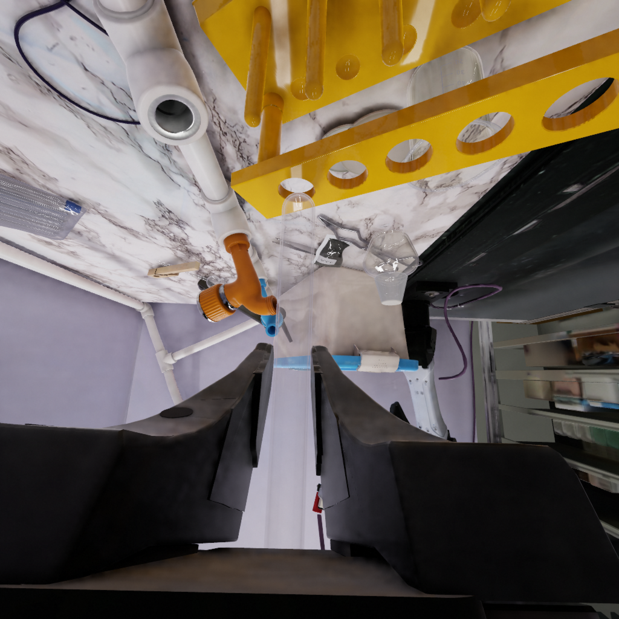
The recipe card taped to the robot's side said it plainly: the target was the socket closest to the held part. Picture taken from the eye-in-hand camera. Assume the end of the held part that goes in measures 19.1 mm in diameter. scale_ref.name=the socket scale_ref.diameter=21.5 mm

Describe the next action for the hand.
Tilt the held part's tail end 4 degrees closer to the camera, pivoting on its leading end. Move the held part 2 mm left and 3 mm farther from the camera. Then push it straight in.
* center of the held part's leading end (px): [299, 194]
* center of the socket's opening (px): [296, 190]
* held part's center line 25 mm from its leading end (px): [297, 235]
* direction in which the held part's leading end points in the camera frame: [0.03, -0.99, 0.16]
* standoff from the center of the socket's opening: 5 mm
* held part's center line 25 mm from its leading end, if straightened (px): [297, 233]
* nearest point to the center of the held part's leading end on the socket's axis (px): [296, 197]
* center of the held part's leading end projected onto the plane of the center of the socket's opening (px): [299, 188]
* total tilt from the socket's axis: 4 degrees
